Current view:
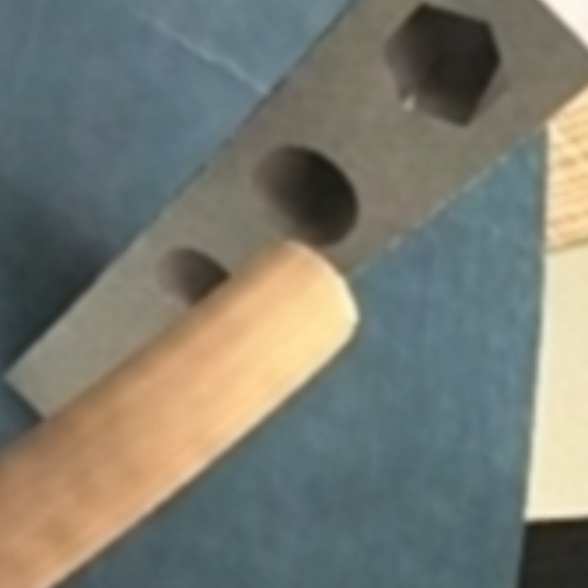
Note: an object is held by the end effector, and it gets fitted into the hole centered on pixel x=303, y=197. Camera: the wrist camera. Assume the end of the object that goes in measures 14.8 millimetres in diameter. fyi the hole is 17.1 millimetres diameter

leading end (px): x=319, y=284
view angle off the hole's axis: 43°
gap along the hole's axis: 21.0 mm
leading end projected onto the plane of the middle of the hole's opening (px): x=383, y=189
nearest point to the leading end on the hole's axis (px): x=232, y=285

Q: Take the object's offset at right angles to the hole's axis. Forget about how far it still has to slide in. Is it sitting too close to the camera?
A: Yes

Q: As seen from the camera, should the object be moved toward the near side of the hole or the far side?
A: far

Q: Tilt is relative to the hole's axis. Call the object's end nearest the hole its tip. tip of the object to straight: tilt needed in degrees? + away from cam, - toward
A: +18°

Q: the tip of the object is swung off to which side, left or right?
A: right

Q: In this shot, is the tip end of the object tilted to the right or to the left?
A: It's tilted to the right.
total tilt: 21°
